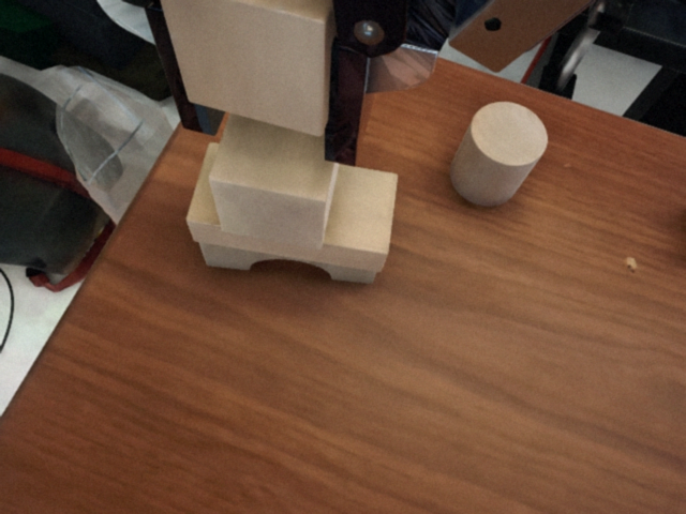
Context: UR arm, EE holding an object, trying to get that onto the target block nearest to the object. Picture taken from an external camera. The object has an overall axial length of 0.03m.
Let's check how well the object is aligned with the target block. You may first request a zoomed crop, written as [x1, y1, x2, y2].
[80, 0, 360, 280]
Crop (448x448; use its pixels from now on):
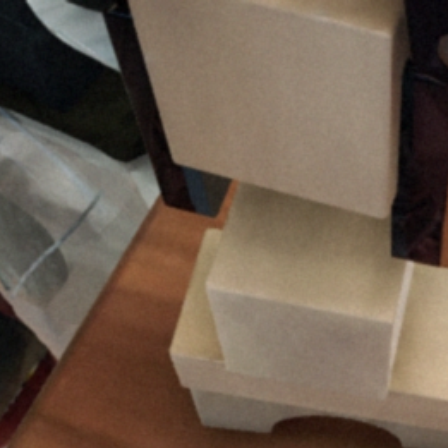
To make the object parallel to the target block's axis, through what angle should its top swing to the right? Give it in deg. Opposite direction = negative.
1
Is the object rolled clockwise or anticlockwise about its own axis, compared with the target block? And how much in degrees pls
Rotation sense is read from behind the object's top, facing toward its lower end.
clockwise, 6°
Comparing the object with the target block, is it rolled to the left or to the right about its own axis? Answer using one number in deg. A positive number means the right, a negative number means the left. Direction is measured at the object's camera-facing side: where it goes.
-6
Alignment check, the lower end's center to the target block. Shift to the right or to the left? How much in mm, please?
right, 0.2 mm
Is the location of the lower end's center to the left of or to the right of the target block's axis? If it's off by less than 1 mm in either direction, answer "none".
none
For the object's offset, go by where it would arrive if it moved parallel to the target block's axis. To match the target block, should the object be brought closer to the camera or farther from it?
Closer
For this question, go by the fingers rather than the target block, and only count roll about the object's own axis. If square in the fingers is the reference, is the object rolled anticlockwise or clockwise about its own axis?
clockwise
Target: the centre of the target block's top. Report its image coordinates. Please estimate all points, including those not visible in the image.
[319, 226]
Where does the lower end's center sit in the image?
[313, 113]
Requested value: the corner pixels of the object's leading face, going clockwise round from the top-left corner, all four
[249, 16], [445, 66], [386, 223], [171, 165]
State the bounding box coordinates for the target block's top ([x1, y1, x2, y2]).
[202, 137, 427, 323]
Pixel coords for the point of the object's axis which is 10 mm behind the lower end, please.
[310, 55]
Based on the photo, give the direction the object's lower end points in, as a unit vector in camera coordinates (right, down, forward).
[-0.06, 0.43, 0.90]
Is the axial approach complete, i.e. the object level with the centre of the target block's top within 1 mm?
no
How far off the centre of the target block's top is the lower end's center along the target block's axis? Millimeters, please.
23.4 mm
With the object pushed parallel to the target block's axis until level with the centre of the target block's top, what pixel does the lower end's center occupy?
[317, 218]
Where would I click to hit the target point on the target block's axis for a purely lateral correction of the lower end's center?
[316, 122]
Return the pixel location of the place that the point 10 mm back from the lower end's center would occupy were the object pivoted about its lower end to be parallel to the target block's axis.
[311, 56]
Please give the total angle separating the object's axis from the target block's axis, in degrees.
2°
